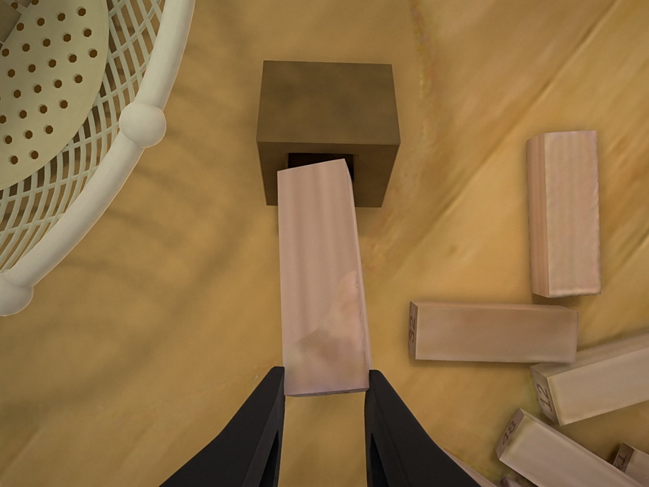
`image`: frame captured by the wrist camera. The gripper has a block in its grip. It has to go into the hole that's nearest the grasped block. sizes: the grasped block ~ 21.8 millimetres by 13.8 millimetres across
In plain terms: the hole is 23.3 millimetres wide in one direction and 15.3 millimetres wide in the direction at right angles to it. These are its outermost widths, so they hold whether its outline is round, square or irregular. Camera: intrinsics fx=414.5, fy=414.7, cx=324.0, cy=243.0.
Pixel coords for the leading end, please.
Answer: (315, 175)

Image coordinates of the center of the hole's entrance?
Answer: (321, 168)

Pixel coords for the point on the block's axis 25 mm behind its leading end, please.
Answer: (320, 246)

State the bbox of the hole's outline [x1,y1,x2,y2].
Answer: [284, 152, 359, 183]

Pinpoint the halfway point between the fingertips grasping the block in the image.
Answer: (325, 386)

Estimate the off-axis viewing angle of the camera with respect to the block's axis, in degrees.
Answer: 57 degrees

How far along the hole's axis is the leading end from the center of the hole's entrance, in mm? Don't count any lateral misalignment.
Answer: 2.7 mm

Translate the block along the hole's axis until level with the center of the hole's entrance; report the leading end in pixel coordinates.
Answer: (315, 168)

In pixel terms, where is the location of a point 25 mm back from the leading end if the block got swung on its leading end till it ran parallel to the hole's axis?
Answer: (314, 244)

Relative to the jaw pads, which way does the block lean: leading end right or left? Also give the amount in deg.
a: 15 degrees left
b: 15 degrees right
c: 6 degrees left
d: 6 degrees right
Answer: c

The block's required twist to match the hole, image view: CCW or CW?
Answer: CW

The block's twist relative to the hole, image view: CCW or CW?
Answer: CCW

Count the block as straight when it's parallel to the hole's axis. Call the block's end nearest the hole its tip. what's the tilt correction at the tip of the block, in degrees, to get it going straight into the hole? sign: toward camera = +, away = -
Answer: -5°

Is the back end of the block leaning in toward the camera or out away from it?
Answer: away

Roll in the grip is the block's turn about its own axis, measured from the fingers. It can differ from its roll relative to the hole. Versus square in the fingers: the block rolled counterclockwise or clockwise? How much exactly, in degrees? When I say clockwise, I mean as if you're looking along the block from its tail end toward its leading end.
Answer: Counterclockwise, 14 degrees

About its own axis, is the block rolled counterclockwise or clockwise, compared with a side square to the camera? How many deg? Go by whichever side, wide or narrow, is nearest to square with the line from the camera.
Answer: Counterclockwise, 12 degrees

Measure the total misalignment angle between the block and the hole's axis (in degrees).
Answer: 6 degrees
